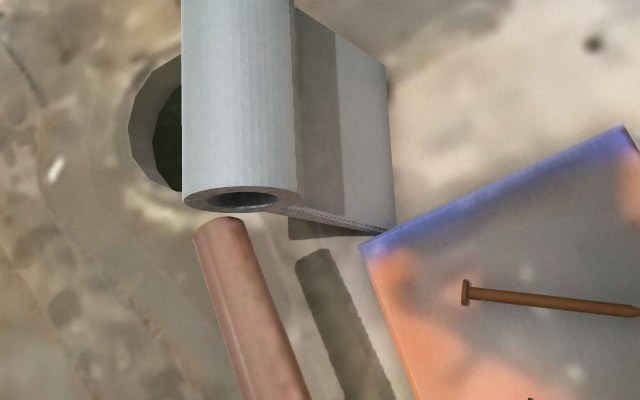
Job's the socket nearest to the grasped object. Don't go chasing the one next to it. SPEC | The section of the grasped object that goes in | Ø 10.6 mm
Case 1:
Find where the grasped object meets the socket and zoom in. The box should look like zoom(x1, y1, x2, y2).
zoom(110, 110, 400, 400)
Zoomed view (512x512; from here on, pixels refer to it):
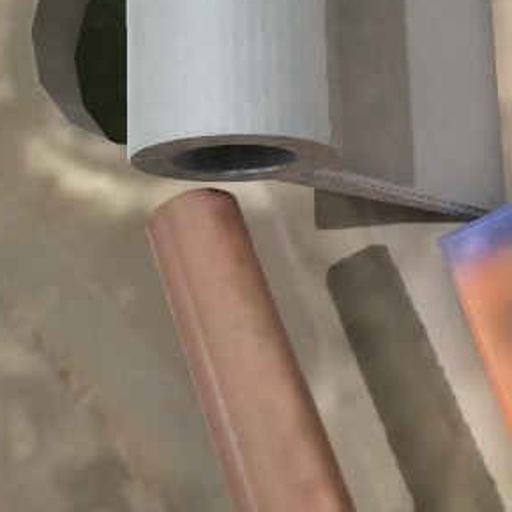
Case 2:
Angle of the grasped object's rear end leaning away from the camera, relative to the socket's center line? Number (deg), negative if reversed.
-14
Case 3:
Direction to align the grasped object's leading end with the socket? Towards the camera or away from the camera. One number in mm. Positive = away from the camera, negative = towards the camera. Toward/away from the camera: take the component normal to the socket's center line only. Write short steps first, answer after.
Leading end at (188, 206), socket at (234, 159)
Gap along the axis ≈ 4.2 mm
Pushed straight in, it lands at (188, 167)
Its miss has a component of 6.2 px away from the camera
Scale that way ≈ 2.21 px/mm
Offset = 6.2 / 2.21 = 2.8 mm
=> -2.8
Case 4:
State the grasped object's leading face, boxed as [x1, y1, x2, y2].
[142, 181, 234, 229]
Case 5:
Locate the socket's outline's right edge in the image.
(298, 158)
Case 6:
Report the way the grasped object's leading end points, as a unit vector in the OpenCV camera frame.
[-0.36, -0.85, 0.40]
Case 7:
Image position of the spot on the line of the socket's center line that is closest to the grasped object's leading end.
(235, 199)
